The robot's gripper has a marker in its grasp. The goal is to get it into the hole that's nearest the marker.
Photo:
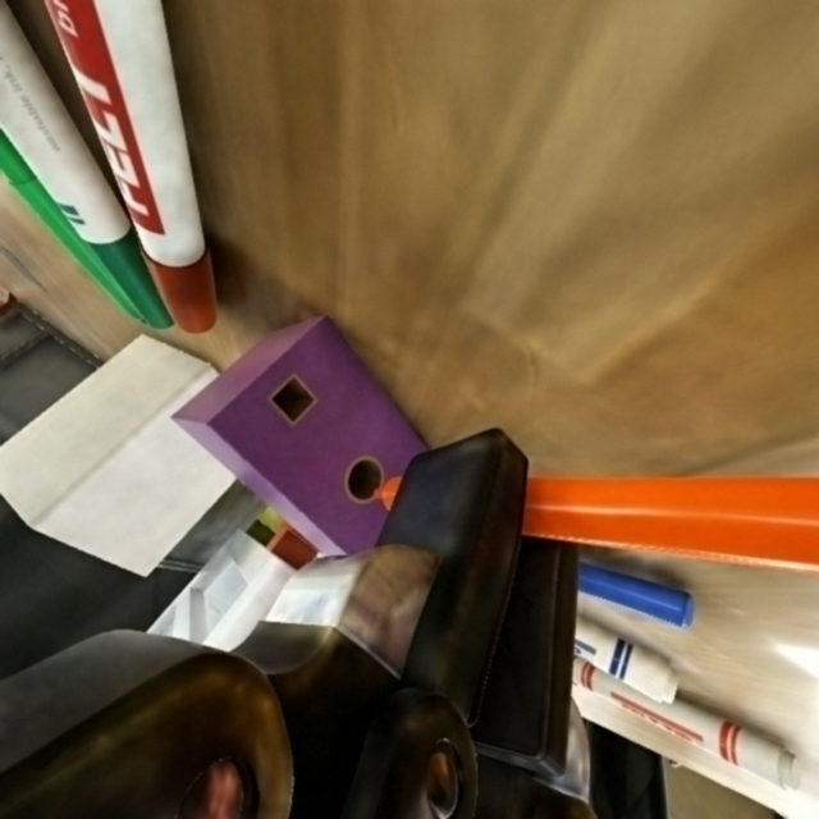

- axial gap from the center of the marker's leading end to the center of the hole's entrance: 9.1 mm
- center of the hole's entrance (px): (365, 479)
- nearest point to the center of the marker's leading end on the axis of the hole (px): (385, 485)

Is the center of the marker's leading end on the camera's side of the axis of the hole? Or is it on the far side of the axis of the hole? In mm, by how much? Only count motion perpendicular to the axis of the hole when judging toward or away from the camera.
camera's side, 2.1 mm
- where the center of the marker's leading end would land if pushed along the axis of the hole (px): (356, 487)
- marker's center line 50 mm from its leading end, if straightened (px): (556, 546)

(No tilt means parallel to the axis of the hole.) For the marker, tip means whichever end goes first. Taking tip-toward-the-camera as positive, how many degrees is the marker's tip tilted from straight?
-7 degrees
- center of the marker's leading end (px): (376, 492)
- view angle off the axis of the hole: 36 degrees
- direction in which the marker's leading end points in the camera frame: [-0.60, 0.13, 0.79]

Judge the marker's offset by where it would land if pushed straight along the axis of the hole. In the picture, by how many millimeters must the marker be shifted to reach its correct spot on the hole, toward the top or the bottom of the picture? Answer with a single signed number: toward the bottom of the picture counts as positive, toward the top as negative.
-2.5 mm

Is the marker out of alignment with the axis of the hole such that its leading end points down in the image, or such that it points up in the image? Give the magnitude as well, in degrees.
down, 7 degrees

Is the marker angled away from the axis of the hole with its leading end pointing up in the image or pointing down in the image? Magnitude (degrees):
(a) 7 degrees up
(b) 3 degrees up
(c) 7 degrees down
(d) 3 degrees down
c
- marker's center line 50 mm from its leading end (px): (542, 504)
